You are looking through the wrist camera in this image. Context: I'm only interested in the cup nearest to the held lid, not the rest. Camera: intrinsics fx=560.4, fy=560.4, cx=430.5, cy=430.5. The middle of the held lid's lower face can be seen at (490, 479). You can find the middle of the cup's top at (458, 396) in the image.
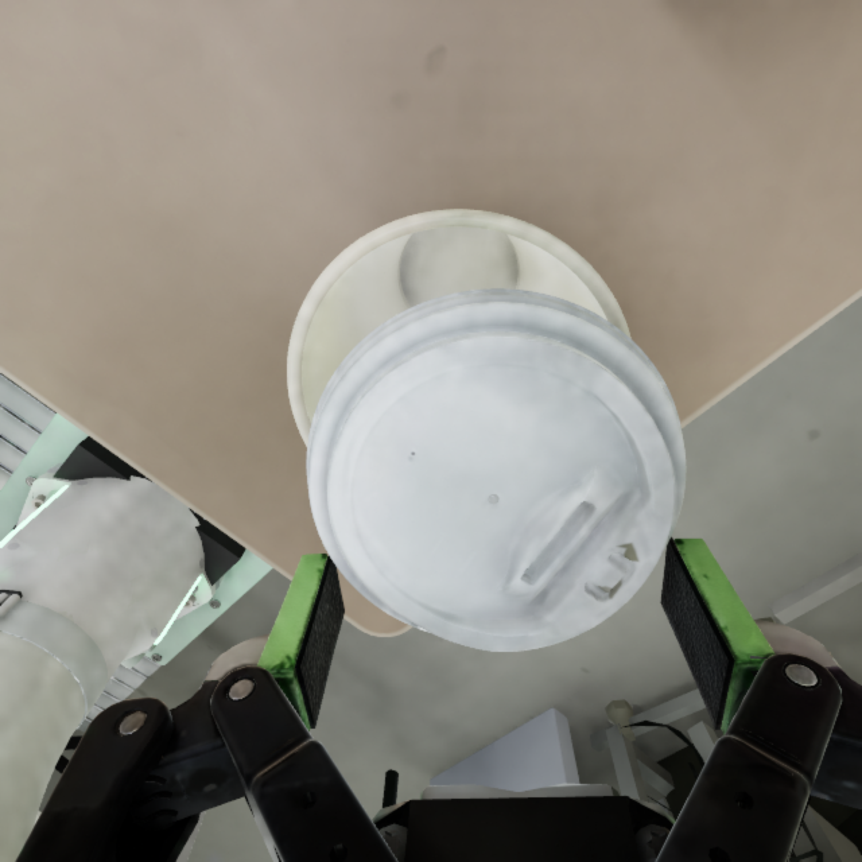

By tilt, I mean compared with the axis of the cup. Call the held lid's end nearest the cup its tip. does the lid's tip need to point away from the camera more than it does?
no

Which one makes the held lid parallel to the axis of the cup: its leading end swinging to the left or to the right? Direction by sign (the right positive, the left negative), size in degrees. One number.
0

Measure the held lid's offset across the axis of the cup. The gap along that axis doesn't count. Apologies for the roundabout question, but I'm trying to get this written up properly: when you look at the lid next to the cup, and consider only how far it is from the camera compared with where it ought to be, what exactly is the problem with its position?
It's too far from the camera

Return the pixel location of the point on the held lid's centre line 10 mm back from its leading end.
(492, 498)

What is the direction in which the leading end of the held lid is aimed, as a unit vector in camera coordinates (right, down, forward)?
[0.05, -0.36, 0.93]

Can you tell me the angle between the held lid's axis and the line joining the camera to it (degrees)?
26

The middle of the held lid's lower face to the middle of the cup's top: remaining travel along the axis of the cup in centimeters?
1.3 cm

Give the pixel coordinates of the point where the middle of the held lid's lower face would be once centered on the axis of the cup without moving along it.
(459, 417)

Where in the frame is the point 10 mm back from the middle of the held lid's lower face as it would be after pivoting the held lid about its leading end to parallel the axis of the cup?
(493, 501)

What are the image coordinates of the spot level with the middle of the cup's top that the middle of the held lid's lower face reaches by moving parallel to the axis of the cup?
(488, 454)
